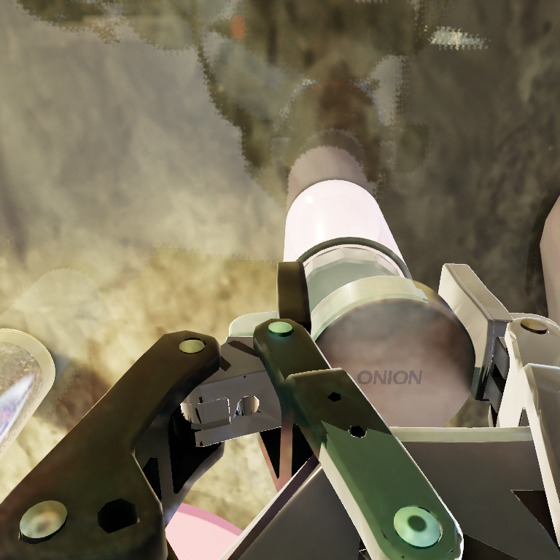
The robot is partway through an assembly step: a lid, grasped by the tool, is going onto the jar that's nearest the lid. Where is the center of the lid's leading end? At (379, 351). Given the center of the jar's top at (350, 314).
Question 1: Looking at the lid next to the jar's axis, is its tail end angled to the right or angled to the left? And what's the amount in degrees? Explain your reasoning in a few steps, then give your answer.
Leading end at (379, 351)
10 mm back along its center line: (386, 371)
If it were straight, that would be at (384, 371)
The difference has a component of 2.6 px to the right
At about 4.06 px/mm, that's 2.6 / 4.06 = 0.6 mm
Its tail end leans asin(0.6 / 10) = 3° that way, so its leading end points to the left
Answer: 3 deg right
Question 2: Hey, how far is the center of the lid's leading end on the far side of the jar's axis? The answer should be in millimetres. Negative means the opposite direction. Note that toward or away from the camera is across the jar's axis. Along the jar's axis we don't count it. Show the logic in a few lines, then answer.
Leading end at (379, 351), jar at (350, 314)
Gap along the axis ≈ 25.7 mm
Pushed straight on, it lands at (368, 309)
Its miss has a component of 1.7 px nearer to the camera
Scale that way ≈ 2.93 px/mm
Offset = 1.7 / 2.93 = 0.6 mm
Answer: -0.6
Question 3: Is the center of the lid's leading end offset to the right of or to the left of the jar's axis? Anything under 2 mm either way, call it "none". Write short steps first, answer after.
Leading end at (379, 351), jar at (350, 314)
Gap along the axis ≈ 25.7 mm
Pushed straight on, it lands at (368, 309)
Its miss has a component of 18.5 px to the right
Scale that way ≈ 3.29 px/mm
Offset = 18.5 / 3.29 = 5.6 mm
Answer: right
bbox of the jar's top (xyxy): [289, 258, 411, 366]
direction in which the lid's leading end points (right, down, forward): [-0.04, -0.38, 0.93]
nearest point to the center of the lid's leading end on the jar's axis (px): (358, 357)
